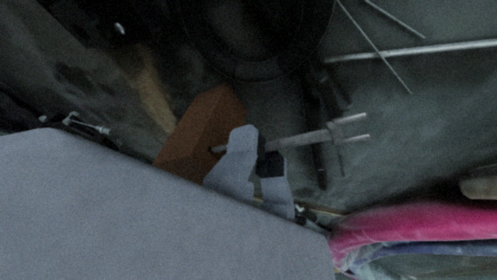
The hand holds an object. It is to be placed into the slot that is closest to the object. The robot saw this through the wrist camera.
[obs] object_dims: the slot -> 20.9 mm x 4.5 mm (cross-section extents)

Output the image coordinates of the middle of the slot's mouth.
[216, 155]
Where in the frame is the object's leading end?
[218, 156]
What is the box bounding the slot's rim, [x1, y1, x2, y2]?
[207, 146, 224, 164]
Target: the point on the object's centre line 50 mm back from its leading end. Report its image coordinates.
[277, 144]
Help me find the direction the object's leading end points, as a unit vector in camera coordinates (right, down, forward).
[-0.84, 0.20, 0.50]
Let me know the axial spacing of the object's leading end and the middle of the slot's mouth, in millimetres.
0.7 mm
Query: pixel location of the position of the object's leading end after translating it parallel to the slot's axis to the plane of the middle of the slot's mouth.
[217, 156]
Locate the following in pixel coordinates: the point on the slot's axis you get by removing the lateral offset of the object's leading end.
[216, 155]
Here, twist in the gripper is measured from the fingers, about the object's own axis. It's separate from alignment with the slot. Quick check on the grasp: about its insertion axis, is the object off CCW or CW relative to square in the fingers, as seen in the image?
CW
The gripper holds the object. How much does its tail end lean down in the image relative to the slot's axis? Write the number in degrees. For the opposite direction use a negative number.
0
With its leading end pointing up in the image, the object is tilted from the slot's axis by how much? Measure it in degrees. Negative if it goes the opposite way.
0
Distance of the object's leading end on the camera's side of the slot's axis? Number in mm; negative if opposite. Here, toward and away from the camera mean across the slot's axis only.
-1.7
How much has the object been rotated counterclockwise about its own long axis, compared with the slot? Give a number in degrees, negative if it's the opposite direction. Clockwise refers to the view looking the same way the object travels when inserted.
-2
